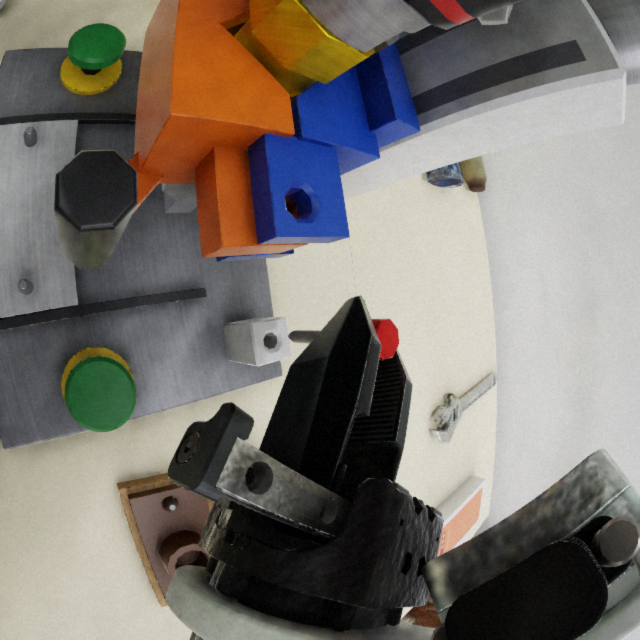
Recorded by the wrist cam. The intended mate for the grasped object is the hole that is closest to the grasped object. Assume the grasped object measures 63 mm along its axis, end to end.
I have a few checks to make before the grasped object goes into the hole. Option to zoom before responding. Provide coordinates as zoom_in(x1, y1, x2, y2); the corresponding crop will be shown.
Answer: zoom_in(250, 280, 350, 380)
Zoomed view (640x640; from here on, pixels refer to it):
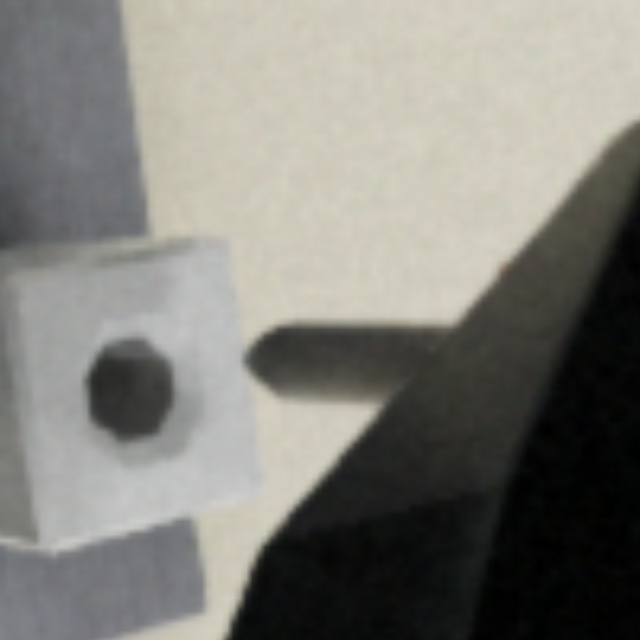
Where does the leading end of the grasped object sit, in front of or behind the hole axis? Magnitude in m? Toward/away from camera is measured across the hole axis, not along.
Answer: in front, 0.001 m
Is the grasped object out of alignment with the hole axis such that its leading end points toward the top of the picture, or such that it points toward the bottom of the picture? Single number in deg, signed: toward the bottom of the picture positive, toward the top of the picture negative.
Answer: 0
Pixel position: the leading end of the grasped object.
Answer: (255, 360)
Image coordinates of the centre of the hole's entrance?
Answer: (143, 390)
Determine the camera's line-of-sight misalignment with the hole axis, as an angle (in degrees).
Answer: 33 degrees
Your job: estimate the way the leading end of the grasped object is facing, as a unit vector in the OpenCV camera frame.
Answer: [-0.65, 0.02, 0.76]
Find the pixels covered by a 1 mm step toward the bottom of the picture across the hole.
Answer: 11.5
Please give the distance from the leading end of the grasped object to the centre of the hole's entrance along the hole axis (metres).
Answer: 0.017 m
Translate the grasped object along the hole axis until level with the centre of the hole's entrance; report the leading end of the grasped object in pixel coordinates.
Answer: (138, 356)
